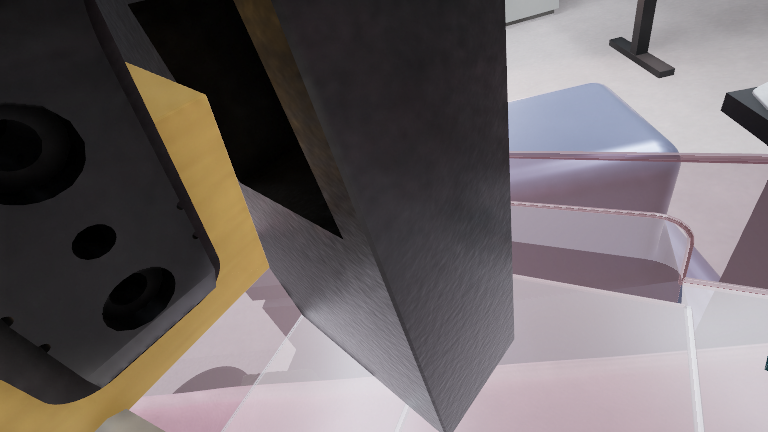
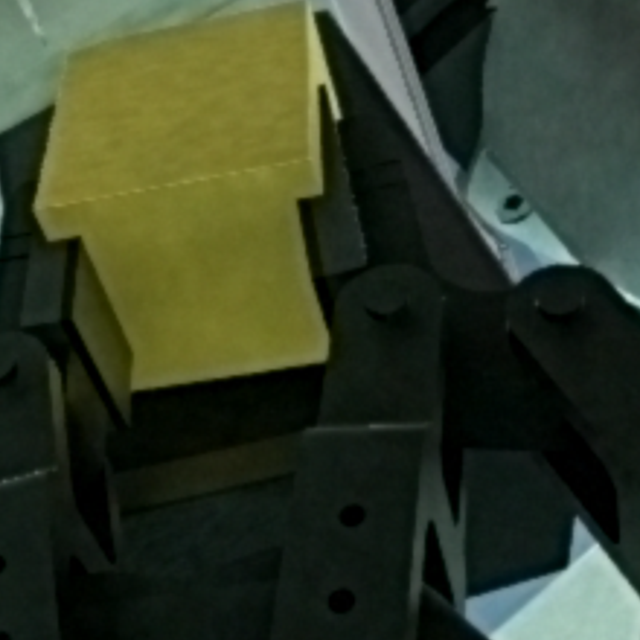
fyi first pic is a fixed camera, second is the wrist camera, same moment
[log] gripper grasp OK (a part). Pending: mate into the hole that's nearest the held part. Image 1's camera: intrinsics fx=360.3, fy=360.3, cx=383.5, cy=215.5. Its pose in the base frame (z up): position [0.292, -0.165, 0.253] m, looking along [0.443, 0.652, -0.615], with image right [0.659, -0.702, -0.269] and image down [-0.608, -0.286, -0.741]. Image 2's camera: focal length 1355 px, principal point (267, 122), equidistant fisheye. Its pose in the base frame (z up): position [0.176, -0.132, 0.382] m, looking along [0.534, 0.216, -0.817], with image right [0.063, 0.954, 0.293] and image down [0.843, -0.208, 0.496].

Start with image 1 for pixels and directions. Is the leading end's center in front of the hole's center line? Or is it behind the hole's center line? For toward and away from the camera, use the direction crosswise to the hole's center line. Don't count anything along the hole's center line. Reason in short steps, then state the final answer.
Image 1: leading end at (169, 161), hole at (235, 122)
Image 2: leading end at (246, 284), hole at (209, 360)
Let g be the gap along the axis, d the offset away from image 1's camera, and s the offset downward in image 1
s ≈ 0.0 mm
In image 1 it looks 12.6 mm out along the axis: 0.96 g + 0.3 d = 12.6
In image 2 it looks 6.6 mm across the axis (right is positive): 0.89 d - 0.46 s = 6.6
Solving: g = 10.8 mm, d = 7.4 mm
Final answer: behind
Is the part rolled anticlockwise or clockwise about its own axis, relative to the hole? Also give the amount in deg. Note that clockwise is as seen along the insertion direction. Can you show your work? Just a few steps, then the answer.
Across its leading end, its midline runs from (113, 55) to (205, 229)
Matched to the hole, that would run from (93, 51) to (221, 237)
So it's rolled about 17° clockwise
Final answer: 17° clockwise
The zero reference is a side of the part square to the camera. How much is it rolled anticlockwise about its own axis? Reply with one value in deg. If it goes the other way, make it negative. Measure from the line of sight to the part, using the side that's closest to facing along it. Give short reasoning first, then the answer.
Across its leading end, its midline runs from (113, 55) to (205, 229)
Square to the camera, that would run from (82, 60) to (237, 239)
So it's rolled about 36° clockwise
Final answer: -36
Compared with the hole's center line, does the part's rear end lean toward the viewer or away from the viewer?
toward
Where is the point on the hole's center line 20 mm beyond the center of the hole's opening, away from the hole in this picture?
(114, 192)
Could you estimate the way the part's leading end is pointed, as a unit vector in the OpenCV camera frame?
[0.51, -0.63, 0.59]
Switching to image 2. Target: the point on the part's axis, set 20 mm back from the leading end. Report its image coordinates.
(209, 183)
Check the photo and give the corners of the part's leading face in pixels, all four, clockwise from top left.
(141, 224), (359, 184), (370, 354), (121, 393)
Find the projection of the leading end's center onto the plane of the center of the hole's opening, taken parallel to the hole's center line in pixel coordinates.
(251, 340)
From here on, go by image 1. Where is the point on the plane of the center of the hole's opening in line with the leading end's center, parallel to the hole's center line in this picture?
(224, 128)
